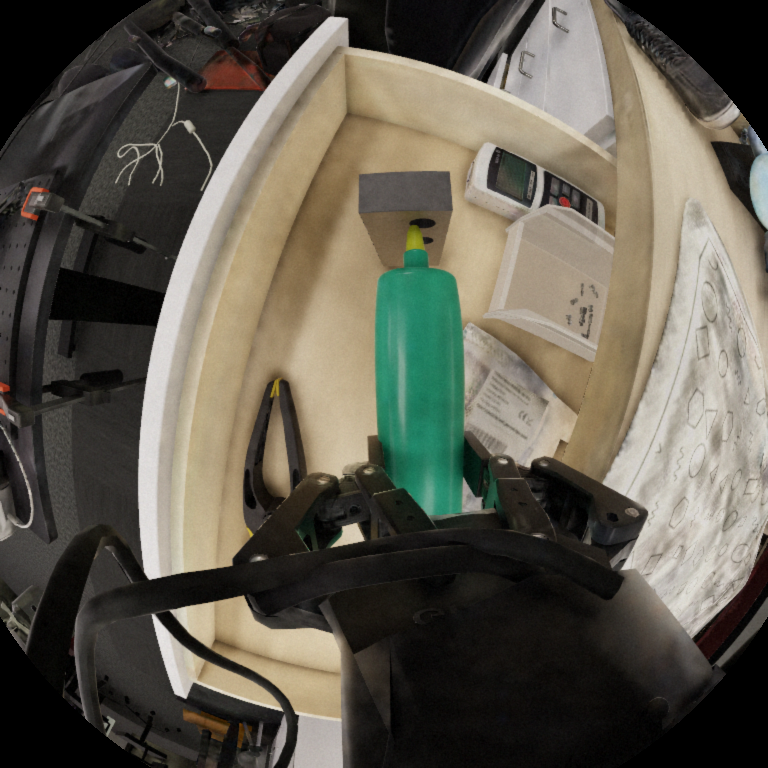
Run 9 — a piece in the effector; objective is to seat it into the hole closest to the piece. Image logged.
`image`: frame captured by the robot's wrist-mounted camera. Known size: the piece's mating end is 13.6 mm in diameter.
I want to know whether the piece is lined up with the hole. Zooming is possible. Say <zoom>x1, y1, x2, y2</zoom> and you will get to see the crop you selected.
<zoom>370, 210, 490, 330</zoom>
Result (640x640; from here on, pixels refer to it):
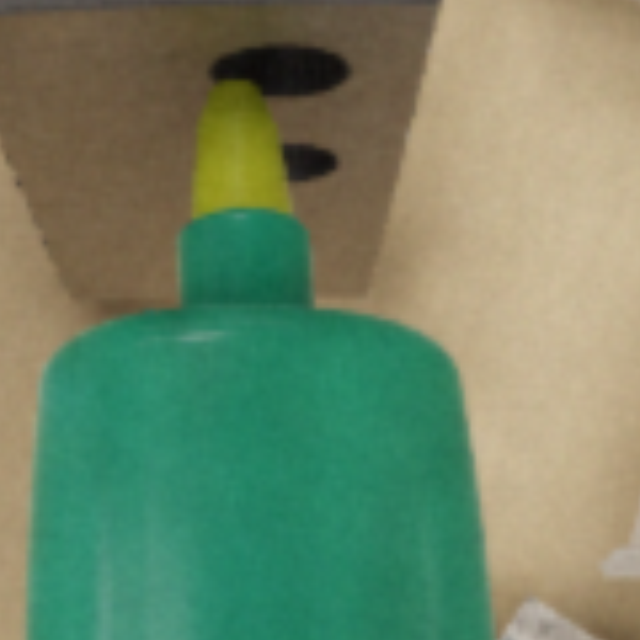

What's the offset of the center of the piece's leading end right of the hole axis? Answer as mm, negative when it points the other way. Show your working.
Leading end at [234, 89], hole at [280, 72]
Gap along the axis ≈ 2.8 mm
Pushed straight in, it lands at [233, 65]
Its miss has a component of 46.4 px left
Scale that way ≈ 9.48 px/mm
Offset = 46.4 / 9.48 = 4.9 mm
Answer: -4.9

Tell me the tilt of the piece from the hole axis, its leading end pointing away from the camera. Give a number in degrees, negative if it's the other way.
5

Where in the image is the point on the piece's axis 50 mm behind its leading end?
[258, 544]

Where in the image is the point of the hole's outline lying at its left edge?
[209, 73]

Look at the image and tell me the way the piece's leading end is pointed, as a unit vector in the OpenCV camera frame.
[-0.03, -1.00, -0.02]

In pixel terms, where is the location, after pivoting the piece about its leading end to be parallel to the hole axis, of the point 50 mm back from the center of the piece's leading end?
[244, 551]
